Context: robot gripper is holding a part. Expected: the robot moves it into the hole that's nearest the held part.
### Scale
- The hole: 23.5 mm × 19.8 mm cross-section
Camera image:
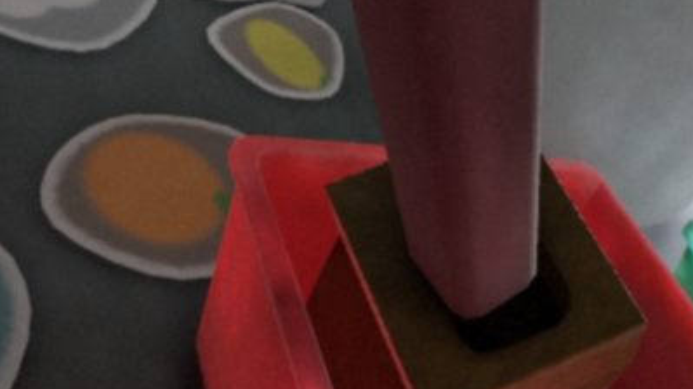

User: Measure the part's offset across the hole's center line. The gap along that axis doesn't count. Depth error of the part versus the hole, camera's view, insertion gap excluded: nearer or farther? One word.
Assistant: farther

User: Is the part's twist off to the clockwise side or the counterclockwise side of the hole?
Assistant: counterclockwise

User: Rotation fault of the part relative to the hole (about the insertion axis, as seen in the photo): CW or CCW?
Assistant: CCW

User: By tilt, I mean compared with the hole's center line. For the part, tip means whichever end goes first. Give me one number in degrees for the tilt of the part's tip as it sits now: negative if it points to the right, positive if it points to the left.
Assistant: -2°

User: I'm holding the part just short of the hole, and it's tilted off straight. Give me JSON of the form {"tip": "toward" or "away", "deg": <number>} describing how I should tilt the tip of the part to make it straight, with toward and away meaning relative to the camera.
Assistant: {"tip": "away", "deg": 2}

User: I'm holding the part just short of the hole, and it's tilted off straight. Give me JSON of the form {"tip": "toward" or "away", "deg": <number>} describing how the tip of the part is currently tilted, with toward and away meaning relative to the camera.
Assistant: {"tip": "toward", "deg": 2}

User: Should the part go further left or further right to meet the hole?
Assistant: right

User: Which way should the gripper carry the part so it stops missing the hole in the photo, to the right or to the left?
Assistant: It should carry it to the right.

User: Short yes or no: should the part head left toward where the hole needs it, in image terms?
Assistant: No
